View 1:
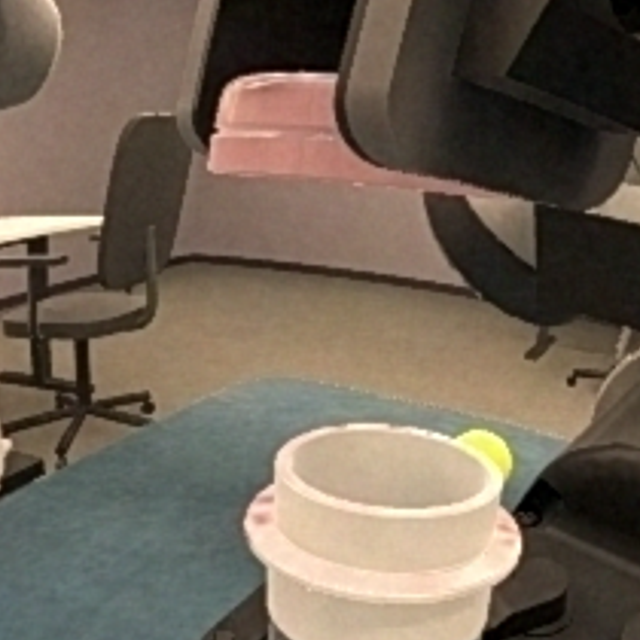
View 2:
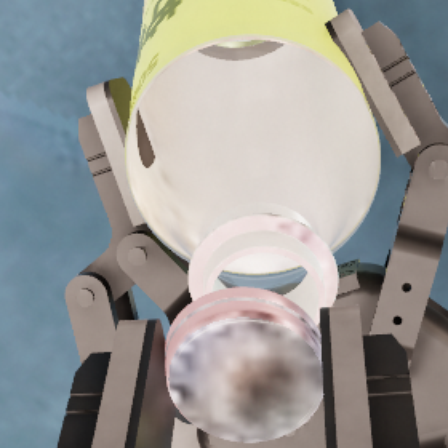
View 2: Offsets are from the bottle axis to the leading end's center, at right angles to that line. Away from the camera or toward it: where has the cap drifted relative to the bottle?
Toward it

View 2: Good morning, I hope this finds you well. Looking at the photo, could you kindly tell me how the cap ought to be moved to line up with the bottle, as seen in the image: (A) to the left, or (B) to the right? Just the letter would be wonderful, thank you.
B

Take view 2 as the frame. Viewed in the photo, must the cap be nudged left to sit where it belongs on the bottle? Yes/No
No
